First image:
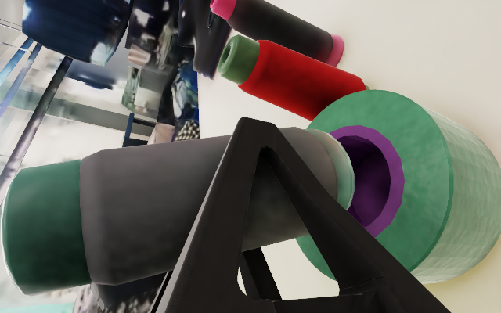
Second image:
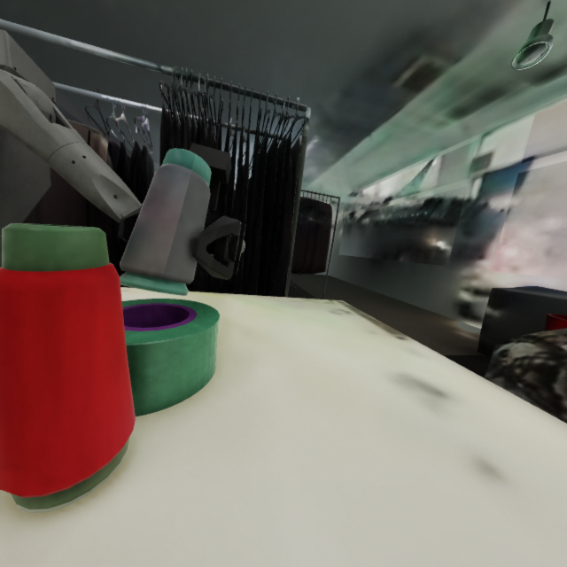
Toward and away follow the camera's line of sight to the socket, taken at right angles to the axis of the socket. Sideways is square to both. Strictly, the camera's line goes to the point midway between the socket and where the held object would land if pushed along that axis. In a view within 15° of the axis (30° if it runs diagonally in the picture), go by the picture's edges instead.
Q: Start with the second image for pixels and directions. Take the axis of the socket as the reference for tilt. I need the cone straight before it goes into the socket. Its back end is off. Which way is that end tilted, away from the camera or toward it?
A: Away from the camera.
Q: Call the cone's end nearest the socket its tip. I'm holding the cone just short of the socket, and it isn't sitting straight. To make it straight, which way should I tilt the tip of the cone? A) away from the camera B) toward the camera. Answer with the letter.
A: A
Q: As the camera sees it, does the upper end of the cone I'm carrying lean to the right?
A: Yes
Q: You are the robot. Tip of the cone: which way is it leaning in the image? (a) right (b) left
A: b
